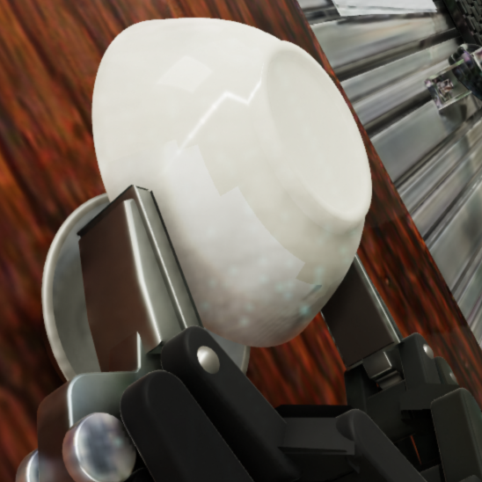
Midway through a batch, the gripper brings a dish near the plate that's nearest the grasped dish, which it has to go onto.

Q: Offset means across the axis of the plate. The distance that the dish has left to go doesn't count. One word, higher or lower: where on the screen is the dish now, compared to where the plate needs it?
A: higher

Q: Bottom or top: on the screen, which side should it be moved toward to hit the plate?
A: bottom

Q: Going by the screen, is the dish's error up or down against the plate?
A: The error is up on the screen.

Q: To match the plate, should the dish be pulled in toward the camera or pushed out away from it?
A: Pulled in

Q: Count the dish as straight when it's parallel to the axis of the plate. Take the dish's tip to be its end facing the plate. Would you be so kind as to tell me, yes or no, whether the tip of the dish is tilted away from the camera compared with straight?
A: No

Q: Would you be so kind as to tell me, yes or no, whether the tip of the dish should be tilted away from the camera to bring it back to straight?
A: Yes
